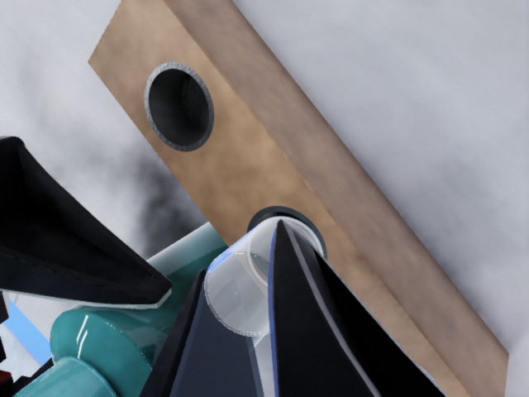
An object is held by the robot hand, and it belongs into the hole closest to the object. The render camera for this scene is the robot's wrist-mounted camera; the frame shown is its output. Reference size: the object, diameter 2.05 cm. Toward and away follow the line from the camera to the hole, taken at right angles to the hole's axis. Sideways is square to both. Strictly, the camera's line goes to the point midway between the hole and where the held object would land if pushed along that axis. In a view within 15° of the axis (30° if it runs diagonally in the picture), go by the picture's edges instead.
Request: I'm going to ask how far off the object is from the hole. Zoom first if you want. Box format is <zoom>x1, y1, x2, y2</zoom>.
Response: <zoom>200, 140, 440, 380</zoom>
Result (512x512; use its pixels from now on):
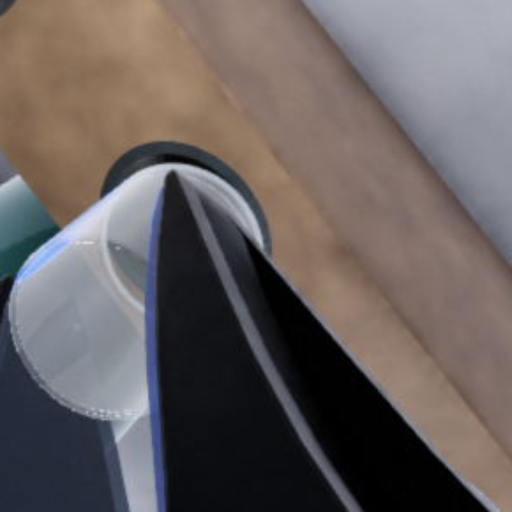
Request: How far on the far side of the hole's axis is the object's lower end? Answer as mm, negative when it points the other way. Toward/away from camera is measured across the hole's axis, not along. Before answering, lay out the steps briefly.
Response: Leading end at (180, 246), hole at (181, 231)
Gap along the axis ≈ 8.3 mm
Pushed straight in, it lands at (210, 217)
Its miss has a component of 30.7 px toward the camera
Scale that way ≈ 6.14 px/mm
Offset = 30.7 / 6.14 = 5.0 mm
Answer: -5.0
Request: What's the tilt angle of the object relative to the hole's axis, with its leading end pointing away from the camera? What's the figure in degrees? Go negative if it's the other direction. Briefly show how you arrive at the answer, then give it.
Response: If it were straight, the object would be seen about 40° from end-on
It's seen about 28° from end-on
Its rear end leans 40 - 28 = 12° toward the camera, so its leading end points away from the camera
Answer: 12
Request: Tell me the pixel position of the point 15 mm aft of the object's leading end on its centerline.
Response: (133, 292)
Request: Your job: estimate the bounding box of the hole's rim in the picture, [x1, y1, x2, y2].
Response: [110, 153, 258, 305]
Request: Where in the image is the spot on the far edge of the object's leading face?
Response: (127, 296)
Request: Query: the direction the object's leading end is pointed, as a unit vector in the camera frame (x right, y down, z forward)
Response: [0.37, -0.22, 0.90]
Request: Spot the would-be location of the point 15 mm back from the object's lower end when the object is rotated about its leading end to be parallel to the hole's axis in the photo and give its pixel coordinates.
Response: (116, 307)
